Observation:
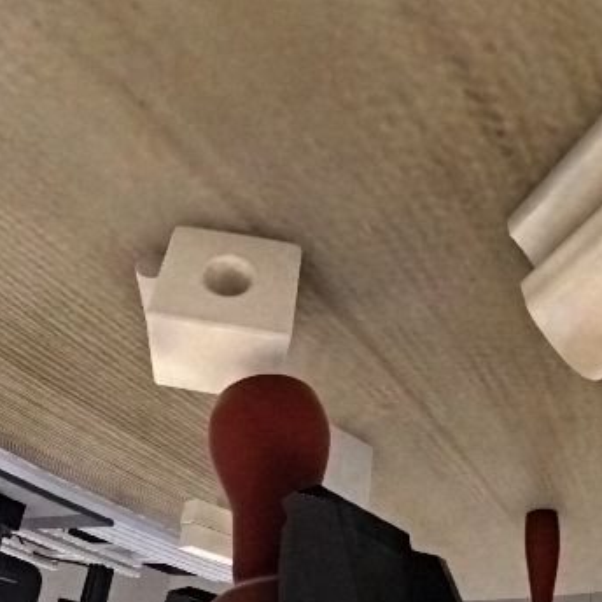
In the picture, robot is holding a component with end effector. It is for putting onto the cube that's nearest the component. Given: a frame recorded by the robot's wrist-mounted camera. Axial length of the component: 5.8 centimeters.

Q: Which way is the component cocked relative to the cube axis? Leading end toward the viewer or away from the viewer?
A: away
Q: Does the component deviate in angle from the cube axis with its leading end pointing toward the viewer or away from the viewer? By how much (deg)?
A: away, 13°
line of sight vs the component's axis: 50°
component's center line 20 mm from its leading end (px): (273, 491)
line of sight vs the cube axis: 59°
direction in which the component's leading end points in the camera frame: [-0.05, -0.78, 0.63]
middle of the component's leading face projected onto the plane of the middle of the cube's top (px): (273, 368)
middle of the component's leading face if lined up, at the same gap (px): (204, 404)
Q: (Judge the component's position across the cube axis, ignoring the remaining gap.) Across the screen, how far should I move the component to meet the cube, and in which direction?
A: 13.0 mm to the left
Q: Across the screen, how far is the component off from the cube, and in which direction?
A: 13.0 mm to the right
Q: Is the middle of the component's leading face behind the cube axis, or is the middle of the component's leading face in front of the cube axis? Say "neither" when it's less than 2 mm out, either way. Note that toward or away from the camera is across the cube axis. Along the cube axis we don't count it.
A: in front
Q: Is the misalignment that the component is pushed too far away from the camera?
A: No
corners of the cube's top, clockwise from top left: (143, 316), (289, 341), (271, 407), (153, 385)
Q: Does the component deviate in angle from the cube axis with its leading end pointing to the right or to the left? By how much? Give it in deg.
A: left, 11°
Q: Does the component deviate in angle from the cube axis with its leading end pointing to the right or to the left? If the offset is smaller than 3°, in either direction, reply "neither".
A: left
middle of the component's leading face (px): (266, 409)
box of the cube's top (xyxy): [143, 316, 289, 407]
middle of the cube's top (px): (213, 365)
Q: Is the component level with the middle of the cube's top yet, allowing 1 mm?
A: no
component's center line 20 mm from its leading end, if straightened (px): (250, 499)
